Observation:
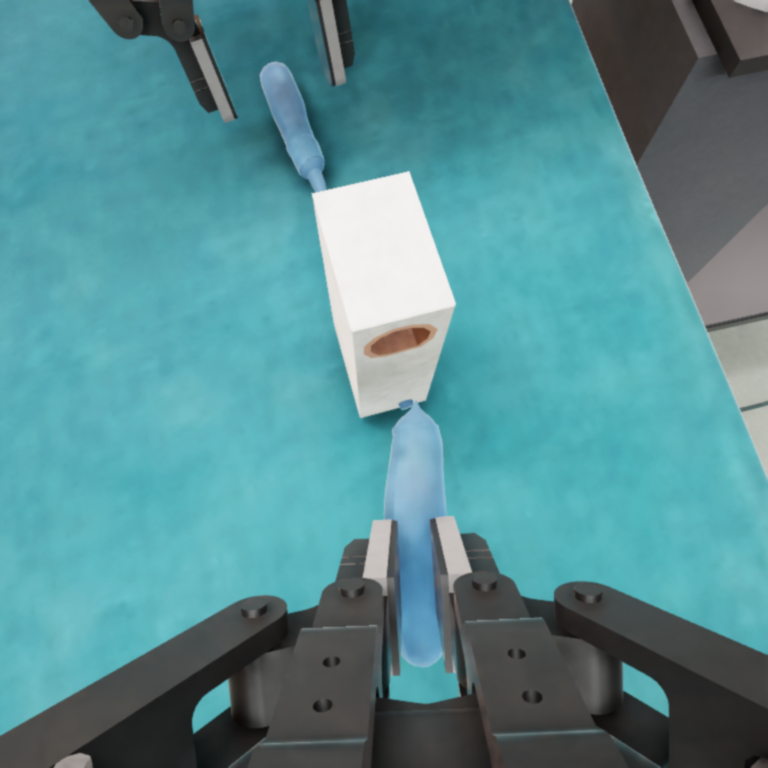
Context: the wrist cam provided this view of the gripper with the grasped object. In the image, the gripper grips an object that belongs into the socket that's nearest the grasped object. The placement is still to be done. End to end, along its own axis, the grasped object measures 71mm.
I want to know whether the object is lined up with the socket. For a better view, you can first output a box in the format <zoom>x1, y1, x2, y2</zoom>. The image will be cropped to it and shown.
<zoom>200, 270, 650, 720</zoom>
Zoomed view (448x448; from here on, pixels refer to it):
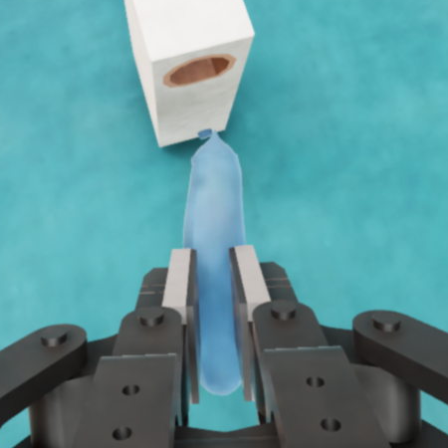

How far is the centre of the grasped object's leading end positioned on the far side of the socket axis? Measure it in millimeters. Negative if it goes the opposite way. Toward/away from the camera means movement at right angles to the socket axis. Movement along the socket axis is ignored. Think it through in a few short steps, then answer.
Leading end at (214, 128), socket at (199, 71)
Gap along the axis ≈ 15.8 mm
Pushed straight in, it lands at (199, 80)
Its miss has a component of 8.3 px away from the camera
Scale that way ≈ 1.16 px/mm
Offset = 8.3 / 1.16 = 7.2 mm
Final answer: 7.2

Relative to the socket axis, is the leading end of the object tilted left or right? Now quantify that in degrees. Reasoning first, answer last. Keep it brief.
Leading end at (214, 128)
50 mm back along its center line: (213, 308)
If it were straight, that would be at (268, 301)
The difference has a component of 55.6 px left
At about 3.72 px/mm, that's 55.6 / 3.72 = 14.9 mm
Its tail end leans asin(14.9 / 50) = 17° that way, so its leading end points right
Final answer: right, 17 degrees

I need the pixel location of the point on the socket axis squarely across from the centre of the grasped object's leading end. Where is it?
(215, 121)

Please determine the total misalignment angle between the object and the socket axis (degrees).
17 degrees
